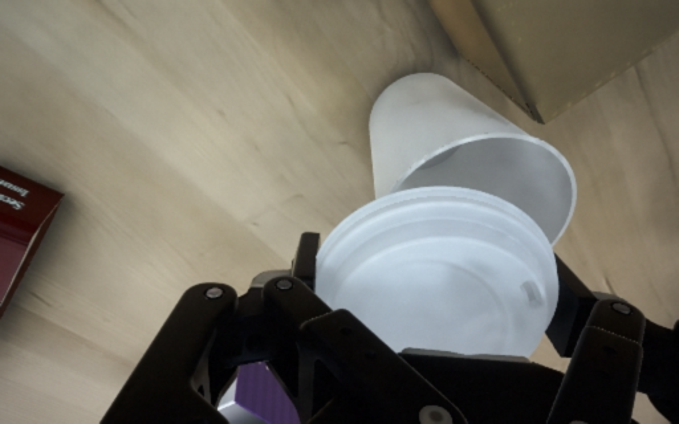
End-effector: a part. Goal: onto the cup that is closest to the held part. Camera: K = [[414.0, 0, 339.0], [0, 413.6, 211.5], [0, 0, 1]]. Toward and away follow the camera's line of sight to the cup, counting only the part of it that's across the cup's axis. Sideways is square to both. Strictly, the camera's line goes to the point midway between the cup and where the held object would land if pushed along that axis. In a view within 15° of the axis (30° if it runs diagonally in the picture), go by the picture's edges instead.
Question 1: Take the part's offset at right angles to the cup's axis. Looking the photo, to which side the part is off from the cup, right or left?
Left

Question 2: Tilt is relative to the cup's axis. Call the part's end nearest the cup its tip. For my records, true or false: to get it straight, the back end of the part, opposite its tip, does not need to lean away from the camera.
False

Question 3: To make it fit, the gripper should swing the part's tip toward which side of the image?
Left

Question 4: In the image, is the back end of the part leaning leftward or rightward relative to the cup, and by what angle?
Leftward, 4°
